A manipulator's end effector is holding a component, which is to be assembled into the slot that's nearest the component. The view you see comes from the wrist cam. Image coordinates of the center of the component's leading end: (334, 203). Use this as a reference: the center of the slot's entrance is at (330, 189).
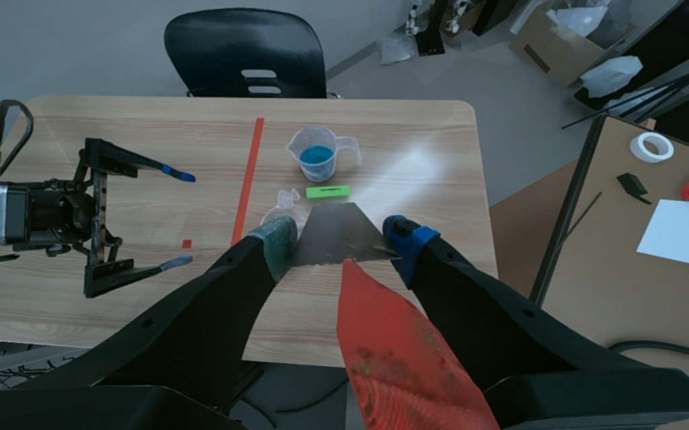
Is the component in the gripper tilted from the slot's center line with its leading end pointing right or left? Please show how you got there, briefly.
Leading end at (334, 203)
50 mm back along its center line: (337, 212)
If it were straight, that would be at (334, 207)
The difference has a component of 2.6 px right
At about 1.19 px/mm, that's 2.6 / 1.19 = 2.2 mm
Its back end leans asin(2.2 / 50) = 3° that way, so its leading end points left
=> left
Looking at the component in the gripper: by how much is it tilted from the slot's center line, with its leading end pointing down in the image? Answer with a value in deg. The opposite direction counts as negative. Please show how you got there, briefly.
Leading end at (334, 203)
50 mm back along its center line: (337, 212)
If it were straight, that would be at (334, 207)
The difference has a component of 4.4 px down in the image
At about 1.18 px/mm, that's 4.4 / 1.18 = 3.7 mm
Its back end leans asin(3.7 / 50) = 4° that way, so its leading end points up in the image
=> -4
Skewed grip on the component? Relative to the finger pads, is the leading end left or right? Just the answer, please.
left
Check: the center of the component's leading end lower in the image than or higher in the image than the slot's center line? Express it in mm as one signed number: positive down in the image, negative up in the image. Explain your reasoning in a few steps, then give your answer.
Leading end at (334, 203), slot at (330, 189)
Gap along the axis ≈ 216.1 mm
Pushed straight in, it lands at (333, 196)
Its miss has a component of 7.1 px down in the image
Scale that way ≈ 0.48 px/mm
Offset = 7.1 / 0.48 = 14.8 mm
=> 14.8
